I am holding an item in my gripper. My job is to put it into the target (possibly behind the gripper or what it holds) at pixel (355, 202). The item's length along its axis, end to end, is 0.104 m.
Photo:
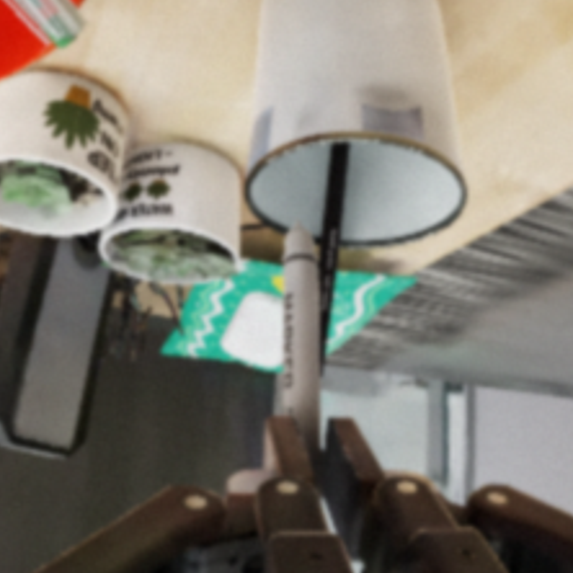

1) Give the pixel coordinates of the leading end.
(297, 219)
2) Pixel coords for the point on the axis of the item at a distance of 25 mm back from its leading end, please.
(300, 286)
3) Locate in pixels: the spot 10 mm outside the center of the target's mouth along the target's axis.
(356, 229)
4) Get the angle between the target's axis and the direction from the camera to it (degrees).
60
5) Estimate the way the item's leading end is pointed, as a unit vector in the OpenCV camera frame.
[0.03, -0.92, 0.39]
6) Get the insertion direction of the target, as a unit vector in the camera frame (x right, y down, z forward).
[0.08, -0.97, 0.24]
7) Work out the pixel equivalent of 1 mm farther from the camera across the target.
1.5
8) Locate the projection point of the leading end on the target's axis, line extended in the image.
(356, 226)
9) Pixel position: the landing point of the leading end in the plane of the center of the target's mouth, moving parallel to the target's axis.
(298, 194)
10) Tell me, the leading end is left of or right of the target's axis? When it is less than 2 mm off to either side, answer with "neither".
left
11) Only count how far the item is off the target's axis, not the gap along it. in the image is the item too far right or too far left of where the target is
too far left
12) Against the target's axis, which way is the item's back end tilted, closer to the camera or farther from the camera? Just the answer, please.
closer
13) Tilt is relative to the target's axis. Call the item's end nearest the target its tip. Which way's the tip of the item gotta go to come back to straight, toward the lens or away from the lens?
Toward
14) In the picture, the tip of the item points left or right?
left
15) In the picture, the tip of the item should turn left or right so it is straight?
right
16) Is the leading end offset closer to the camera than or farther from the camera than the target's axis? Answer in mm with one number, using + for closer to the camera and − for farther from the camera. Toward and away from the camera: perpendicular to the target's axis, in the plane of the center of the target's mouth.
4
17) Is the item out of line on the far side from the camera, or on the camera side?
On the camera side, 4 mm.
